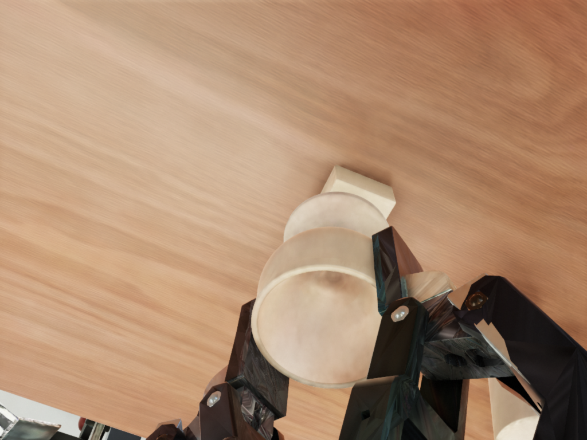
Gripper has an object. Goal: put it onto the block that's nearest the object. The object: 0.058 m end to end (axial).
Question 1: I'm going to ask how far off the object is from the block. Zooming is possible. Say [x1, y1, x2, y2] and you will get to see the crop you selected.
[180, 80, 540, 440]
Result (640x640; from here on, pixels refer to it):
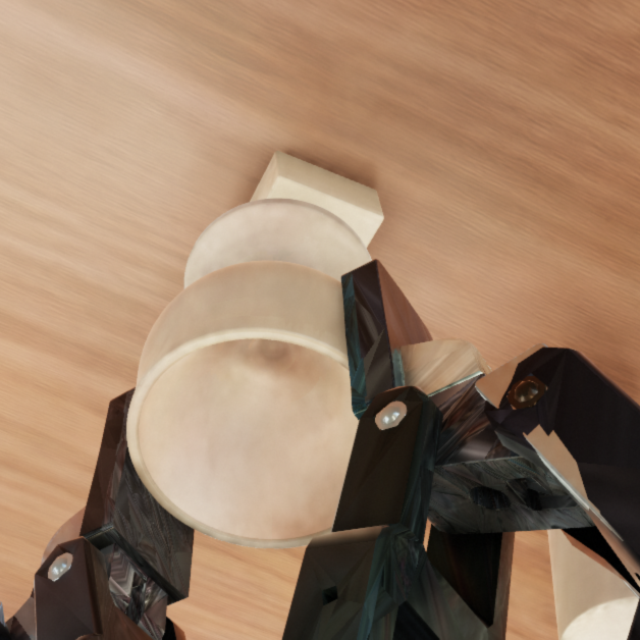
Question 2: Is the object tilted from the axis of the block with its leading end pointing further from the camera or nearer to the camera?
further
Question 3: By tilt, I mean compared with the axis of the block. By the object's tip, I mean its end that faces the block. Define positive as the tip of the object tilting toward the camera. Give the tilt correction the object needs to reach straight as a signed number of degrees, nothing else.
5
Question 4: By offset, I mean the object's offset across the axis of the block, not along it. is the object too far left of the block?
yes
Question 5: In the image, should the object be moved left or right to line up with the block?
Right
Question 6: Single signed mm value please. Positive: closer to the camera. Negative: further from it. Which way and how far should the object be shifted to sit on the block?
-9.7
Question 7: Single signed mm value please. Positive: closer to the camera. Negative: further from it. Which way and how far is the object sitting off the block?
9.7
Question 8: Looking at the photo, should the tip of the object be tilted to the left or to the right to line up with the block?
To the left.
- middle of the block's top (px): [306, 243]
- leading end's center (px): [280, 281]
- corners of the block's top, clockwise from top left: [278, 174], [386, 217], [333, 306], [229, 267]
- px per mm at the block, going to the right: 4.0
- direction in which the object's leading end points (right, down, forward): [0.13, -0.45, 0.88]
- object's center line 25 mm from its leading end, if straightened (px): [284, 352]
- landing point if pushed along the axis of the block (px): [275, 212]
